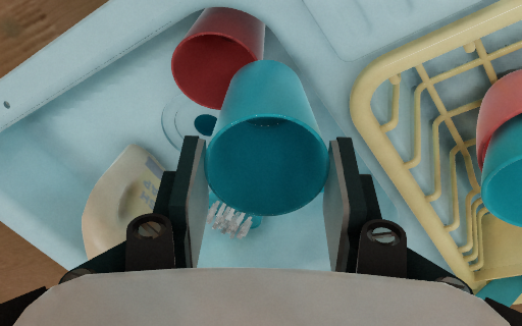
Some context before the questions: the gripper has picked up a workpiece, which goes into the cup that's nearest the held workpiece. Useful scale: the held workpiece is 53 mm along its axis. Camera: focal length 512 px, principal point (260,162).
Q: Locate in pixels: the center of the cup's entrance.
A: (216,73)

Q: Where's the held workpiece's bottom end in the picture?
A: (265,94)

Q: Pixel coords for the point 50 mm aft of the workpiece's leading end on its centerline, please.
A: (266,163)

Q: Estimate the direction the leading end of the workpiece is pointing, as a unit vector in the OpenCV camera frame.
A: [0.00, -0.57, 0.82]

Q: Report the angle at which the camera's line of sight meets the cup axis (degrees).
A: 36.1°

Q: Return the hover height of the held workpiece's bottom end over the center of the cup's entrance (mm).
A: 18.2 mm

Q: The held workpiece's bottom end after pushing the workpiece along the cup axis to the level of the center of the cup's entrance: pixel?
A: (270,70)

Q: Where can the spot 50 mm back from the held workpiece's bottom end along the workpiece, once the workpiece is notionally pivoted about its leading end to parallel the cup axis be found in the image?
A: (246,179)

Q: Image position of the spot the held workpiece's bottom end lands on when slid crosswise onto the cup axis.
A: (207,97)

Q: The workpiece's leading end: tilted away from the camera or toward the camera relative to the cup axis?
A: Away

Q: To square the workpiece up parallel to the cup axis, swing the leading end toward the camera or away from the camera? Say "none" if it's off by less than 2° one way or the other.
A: Toward

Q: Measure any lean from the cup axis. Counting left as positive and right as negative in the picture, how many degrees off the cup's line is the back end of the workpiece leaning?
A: -5.4°

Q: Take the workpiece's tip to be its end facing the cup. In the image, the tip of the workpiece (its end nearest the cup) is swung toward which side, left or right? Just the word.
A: left

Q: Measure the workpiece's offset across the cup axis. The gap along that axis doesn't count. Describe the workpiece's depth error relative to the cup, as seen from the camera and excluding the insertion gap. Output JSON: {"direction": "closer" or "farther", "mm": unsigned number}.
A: {"direction": "closer", "mm": 10.6}

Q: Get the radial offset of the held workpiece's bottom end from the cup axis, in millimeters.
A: 25.3 mm
